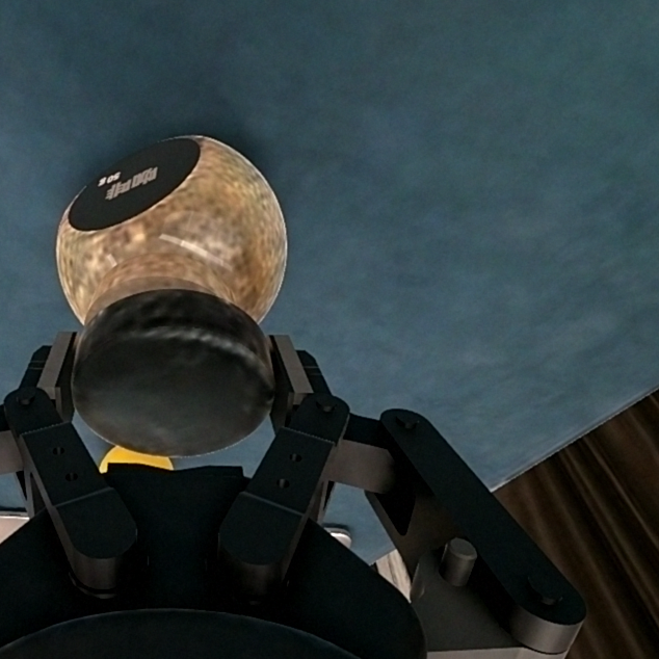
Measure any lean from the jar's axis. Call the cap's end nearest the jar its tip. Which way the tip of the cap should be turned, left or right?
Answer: It should be turned to the right.

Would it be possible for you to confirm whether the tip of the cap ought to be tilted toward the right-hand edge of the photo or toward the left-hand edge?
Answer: It ought to be tilted toward the right-hand edge.

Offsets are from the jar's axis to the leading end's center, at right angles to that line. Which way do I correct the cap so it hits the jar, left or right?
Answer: left

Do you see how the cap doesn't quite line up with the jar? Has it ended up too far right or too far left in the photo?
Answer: It's ended up too far right.

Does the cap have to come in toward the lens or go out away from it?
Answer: in
